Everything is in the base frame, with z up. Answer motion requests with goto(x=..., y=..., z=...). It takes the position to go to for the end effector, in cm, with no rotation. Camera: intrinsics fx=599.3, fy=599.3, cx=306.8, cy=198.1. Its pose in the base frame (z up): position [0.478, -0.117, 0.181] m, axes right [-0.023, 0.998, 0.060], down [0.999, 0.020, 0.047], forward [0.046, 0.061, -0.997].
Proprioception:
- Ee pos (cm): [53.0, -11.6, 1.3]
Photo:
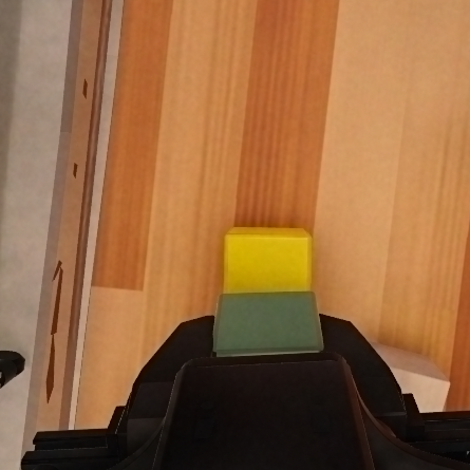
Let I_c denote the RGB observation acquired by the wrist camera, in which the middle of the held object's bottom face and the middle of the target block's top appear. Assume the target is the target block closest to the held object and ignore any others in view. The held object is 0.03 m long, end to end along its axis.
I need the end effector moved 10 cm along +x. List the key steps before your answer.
Now at [53.0, -11.6, 1.3]
Move by [10.0, 0.0, 0.0]
x: 53.0 + 10.0 = 63.0
y: -11.6 + 0.0 = -11.6
z: 1.3 + 0.0 = 1.3
=> goto(x=63.0, y=-11.6, z=1.3)
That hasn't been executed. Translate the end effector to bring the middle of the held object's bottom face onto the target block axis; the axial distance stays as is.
goto(x=51.7, y=-11.6, z=1.3)
